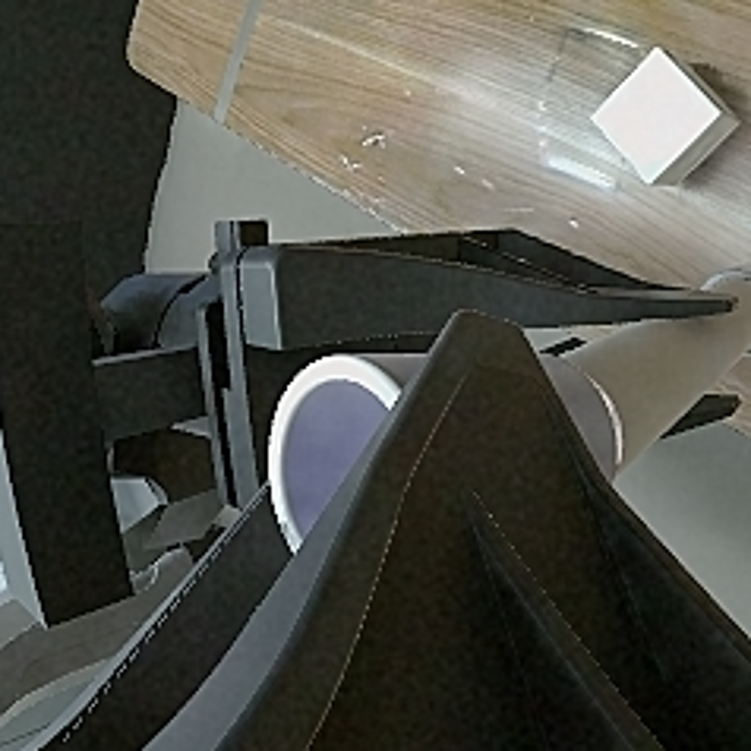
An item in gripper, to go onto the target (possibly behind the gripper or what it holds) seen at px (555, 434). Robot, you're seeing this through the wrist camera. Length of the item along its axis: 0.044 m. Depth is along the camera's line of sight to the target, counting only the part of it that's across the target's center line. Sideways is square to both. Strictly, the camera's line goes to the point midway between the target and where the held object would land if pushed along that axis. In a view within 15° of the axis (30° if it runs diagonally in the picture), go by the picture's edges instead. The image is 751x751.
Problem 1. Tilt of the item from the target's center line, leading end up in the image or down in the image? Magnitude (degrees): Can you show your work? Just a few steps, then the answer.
Leading end at (534, 446)
30 mm back along its center line: (414, 470)
If it were straight, that would be at (432, 507)
The difference has a component of 40.8 px up in the image
At about 6.98 px/mm, that's 40.8 / 6.98 = 5.8 mm
Its back end leans asin(5.8 / 30) = 11° that way, so its leading end points down in the image
Answer: Down, 11 deg
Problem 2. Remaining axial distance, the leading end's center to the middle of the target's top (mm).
8.3 mm
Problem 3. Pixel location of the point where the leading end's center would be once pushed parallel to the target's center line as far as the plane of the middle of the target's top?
(556, 433)
